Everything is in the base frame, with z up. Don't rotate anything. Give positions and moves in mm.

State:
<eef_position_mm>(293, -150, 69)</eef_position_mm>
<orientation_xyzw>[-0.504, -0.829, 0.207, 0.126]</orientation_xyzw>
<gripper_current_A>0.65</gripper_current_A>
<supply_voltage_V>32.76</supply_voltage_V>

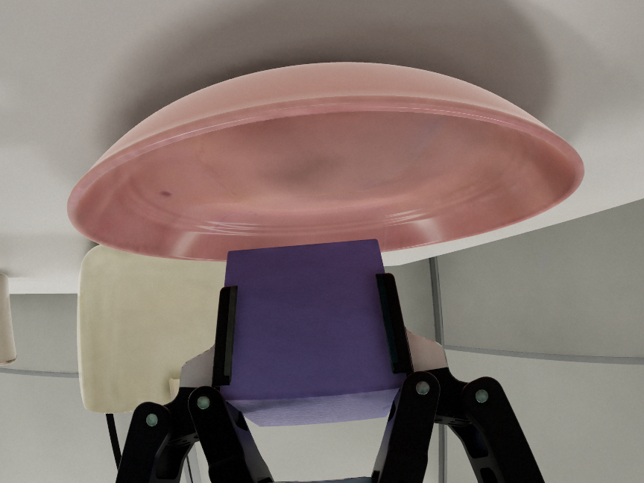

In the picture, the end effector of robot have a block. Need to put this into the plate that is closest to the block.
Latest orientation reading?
[-0.504, -0.829, 0.207, 0.126]

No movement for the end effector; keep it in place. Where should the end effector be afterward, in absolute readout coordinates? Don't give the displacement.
(293, -150, 69)
